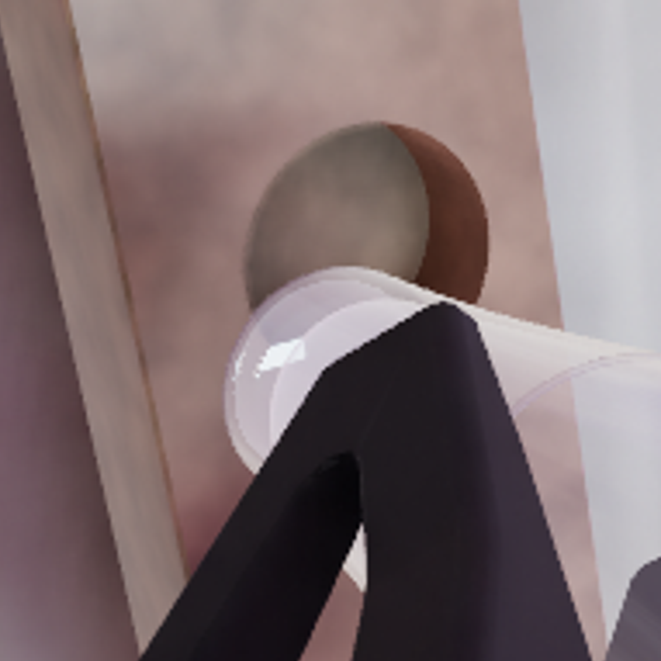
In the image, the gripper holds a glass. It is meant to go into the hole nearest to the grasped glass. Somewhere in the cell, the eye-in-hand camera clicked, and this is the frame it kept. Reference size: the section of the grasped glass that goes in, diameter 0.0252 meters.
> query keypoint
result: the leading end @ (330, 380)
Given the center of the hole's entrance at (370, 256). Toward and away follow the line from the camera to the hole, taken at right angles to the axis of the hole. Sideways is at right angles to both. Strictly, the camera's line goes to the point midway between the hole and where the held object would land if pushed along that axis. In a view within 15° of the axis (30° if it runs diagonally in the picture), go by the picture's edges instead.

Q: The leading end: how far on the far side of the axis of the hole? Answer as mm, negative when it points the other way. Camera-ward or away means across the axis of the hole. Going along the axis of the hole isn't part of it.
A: -3
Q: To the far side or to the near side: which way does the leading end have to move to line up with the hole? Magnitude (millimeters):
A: 3 mm to the far side
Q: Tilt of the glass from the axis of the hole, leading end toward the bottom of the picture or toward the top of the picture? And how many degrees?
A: 1° up
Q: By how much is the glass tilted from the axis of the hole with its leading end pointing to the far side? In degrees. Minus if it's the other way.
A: -1
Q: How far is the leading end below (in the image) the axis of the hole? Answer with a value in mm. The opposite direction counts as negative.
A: 13
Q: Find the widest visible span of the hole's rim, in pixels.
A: 269
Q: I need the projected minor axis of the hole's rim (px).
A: 238
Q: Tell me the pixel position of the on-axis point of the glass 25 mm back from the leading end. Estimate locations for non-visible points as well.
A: (444, 454)
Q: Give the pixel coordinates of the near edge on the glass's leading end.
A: (234, 330)
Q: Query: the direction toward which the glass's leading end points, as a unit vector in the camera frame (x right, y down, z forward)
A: [-0.48, -0.23, 0.85]
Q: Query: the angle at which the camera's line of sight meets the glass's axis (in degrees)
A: 29
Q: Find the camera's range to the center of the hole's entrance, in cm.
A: 20.8 cm
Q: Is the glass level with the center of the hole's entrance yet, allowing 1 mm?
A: no
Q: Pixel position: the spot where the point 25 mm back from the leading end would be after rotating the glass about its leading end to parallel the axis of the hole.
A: (443, 450)
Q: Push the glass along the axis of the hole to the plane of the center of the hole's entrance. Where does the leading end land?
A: (289, 354)
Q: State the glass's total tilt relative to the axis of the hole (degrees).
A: 1
